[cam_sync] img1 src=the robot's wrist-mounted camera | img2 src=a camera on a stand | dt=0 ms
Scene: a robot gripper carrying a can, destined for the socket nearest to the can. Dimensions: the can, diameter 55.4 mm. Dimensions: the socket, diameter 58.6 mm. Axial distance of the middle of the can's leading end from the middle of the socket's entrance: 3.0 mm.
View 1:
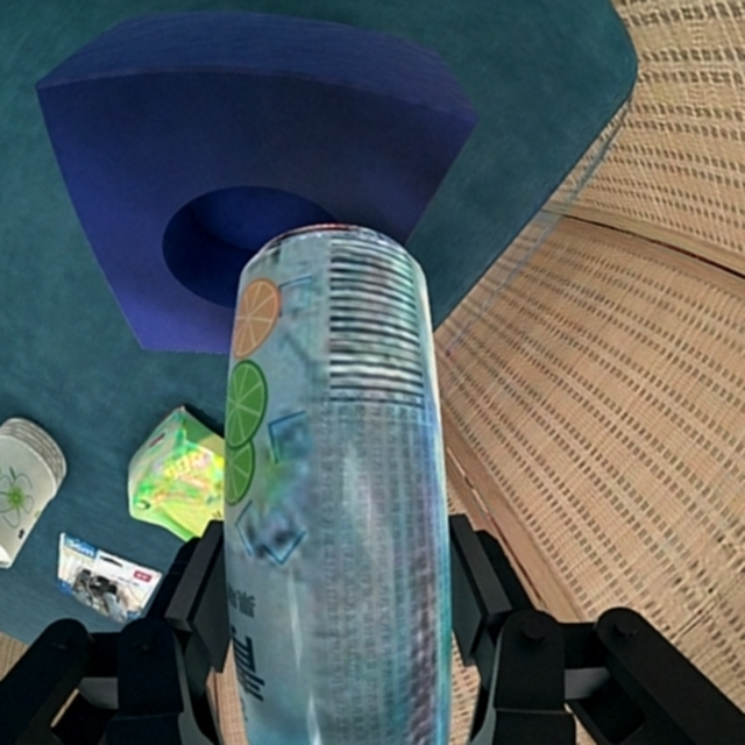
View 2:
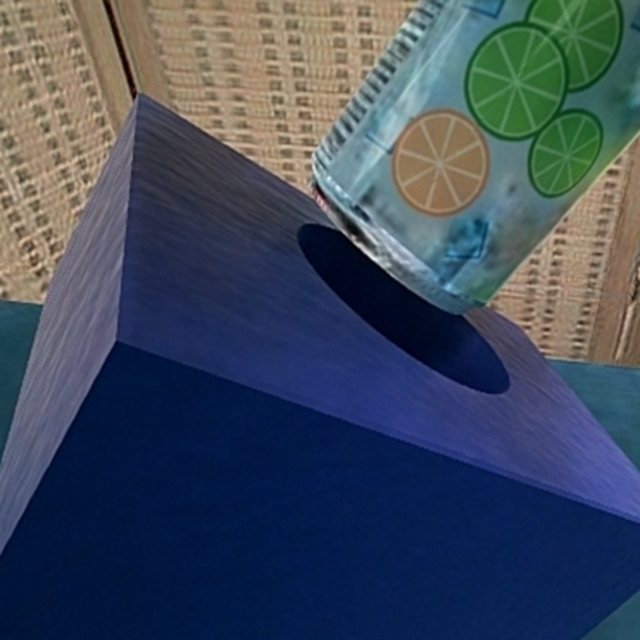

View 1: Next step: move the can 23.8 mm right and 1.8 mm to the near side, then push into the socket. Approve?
Not yet. That move goes the wrong way. Swing the can's rear end 4 degrees to the near side, pivoting on its leading end. Move the can 23.8 mm left and 1.8 mm to the near side. Then slide it straight in.
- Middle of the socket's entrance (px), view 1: (255,261)
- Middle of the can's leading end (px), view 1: (332,276)
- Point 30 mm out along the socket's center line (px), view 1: (244,350)
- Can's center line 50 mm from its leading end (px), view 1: (333,442)
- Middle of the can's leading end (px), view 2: (390,250)
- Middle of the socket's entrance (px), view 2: (411,306)
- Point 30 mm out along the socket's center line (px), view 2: (494,196)
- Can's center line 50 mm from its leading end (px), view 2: (525,80)
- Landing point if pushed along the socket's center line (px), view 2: (383,259)
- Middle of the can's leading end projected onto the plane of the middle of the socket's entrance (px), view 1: (332,269)
